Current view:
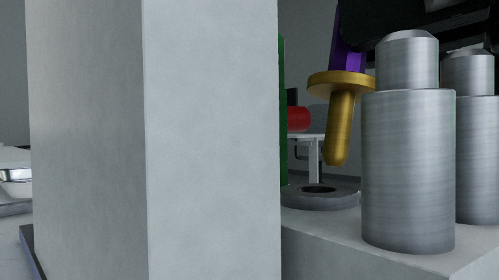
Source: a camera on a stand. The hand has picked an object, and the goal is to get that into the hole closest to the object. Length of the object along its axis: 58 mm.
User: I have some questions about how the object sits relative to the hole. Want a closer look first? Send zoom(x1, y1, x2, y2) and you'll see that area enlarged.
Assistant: zoom(230, 60, 390, 220)
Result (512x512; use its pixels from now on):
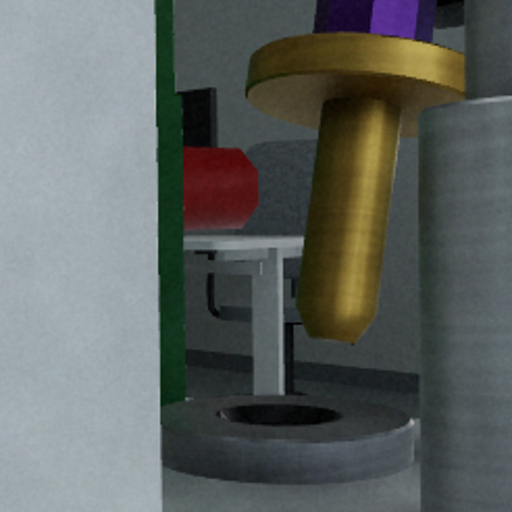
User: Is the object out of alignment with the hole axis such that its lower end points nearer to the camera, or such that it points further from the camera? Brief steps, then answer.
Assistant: If it were straight, the object would be seen about 84° from end-on
It's seen about 94° from end-on
Its top leans 94 - 84 = 10° further from the camera, so its lower end points nearer to the camera
=> nearer
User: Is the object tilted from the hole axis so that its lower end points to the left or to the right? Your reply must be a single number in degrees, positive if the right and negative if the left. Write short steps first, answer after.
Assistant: Lower end at [331, 340]
30 mm back along its center line: [369, 51]
If it were straight, that would be at [329, 39]
The difference has a component of 42.3 px to the right
At about 10.23 px/mm, that's 42.3 / 10.23 = 4.1 mm
Its top leans asin(4.1 / 30) = 8° that way, so its lower end points to the left
=> -8
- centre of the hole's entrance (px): [278, 414]
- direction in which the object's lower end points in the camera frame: [-0.15, 0.98, -0.10]
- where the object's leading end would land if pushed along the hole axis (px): [332, 414]
